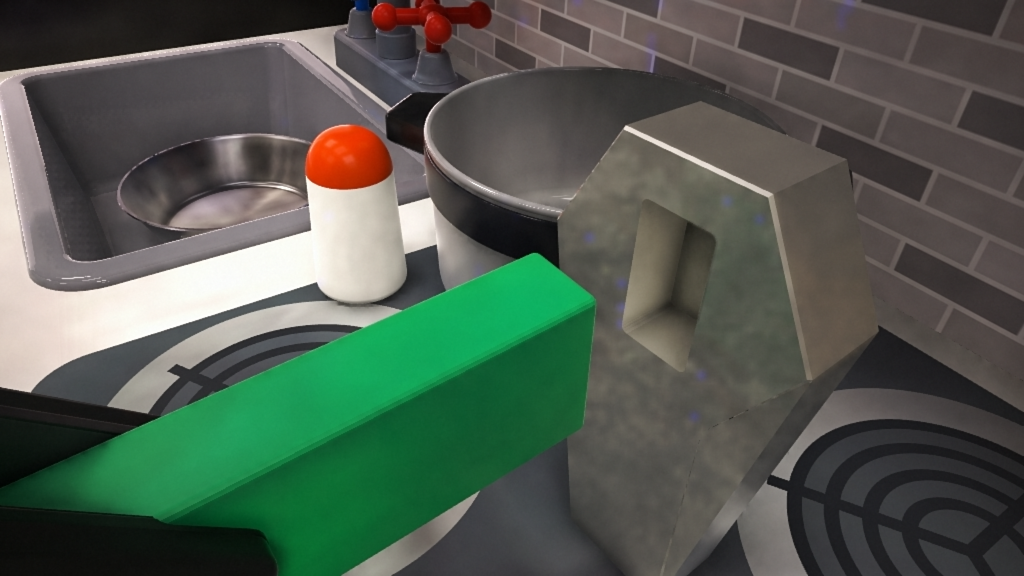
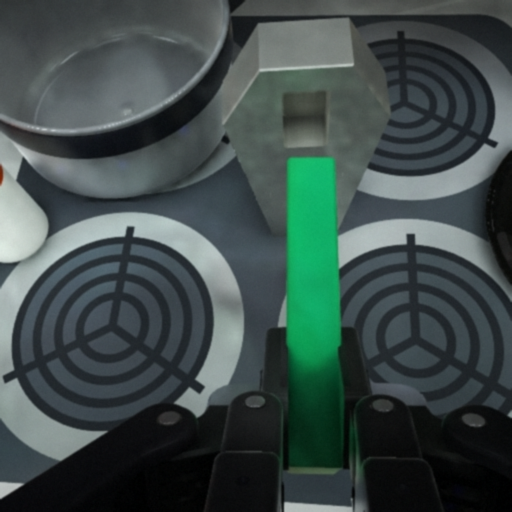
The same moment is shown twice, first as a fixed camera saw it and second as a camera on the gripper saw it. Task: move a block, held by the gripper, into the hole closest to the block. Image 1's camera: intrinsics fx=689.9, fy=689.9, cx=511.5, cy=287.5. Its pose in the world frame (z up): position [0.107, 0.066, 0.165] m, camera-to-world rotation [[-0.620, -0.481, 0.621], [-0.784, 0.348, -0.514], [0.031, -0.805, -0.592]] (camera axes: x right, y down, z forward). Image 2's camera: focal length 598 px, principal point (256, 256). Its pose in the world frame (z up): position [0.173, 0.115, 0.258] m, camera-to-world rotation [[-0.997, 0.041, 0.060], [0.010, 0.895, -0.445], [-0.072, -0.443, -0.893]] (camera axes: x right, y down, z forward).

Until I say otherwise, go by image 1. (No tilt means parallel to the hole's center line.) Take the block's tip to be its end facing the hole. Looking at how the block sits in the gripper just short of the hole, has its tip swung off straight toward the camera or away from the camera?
Its tip has swung 4° toward the camera.

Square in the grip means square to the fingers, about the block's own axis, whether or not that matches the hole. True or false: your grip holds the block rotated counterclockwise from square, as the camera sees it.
False

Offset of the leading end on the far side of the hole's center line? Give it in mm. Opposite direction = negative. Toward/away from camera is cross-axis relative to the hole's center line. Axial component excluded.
0

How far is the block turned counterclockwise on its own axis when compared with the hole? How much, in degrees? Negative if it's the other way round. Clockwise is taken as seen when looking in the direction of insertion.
-1

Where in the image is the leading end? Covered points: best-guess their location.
(562, 341)

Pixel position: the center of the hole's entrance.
(664, 288)

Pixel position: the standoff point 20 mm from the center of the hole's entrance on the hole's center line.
(580, 331)

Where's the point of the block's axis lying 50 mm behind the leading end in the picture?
(254, 504)

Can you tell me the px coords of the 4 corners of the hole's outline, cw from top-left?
(643, 196), (718, 236), (683, 375), (621, 329)

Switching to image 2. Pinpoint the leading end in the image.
(309, 179)

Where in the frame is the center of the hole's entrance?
(306, 120)

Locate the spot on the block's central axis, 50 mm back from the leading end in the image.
(311, 327)

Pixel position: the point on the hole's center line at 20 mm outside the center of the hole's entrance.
(308, 169)

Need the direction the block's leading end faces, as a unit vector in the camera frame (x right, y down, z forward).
[0.02, -0.92, 0.39]

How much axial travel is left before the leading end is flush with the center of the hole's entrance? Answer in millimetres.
24 mm

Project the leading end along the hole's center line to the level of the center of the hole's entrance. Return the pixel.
(305, 121)

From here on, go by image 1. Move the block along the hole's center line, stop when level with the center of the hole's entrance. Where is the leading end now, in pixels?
(663, 289)

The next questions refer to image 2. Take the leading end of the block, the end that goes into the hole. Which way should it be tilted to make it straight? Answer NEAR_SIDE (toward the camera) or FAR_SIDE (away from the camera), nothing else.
FAR_SIDE

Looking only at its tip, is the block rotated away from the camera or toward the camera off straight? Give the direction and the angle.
Toward the camera, 3°
